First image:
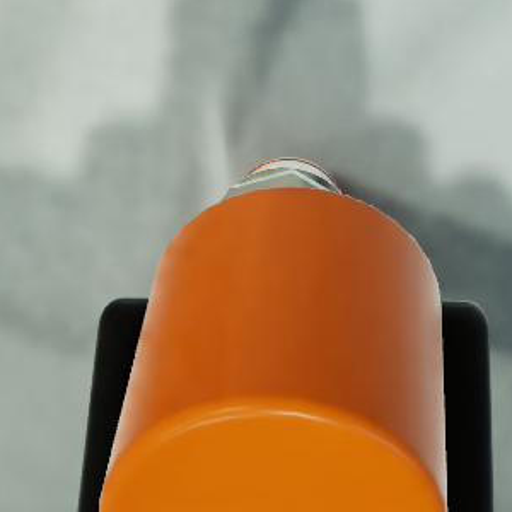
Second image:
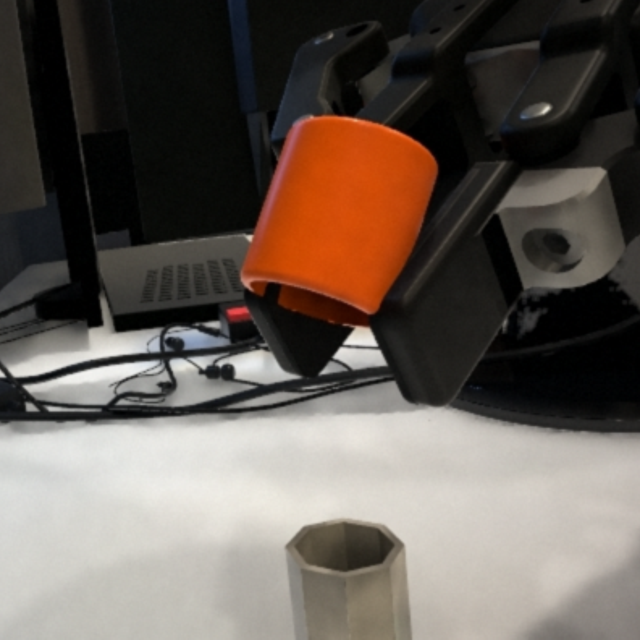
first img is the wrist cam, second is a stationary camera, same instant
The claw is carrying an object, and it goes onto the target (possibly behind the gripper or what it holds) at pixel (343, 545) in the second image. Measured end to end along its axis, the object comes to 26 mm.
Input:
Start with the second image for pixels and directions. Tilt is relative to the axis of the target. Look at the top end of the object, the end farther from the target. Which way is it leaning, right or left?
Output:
Right
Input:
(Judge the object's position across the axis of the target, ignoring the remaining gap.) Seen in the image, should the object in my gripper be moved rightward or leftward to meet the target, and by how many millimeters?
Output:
Rightward, 1.3 mm
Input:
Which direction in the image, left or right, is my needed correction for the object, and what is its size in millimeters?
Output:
Right, 1.3 mm
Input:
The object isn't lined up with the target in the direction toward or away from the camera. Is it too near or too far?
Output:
Too far
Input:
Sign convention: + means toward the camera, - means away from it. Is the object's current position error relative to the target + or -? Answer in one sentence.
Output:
The error is -.
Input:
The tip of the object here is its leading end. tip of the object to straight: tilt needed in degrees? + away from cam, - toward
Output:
+24°
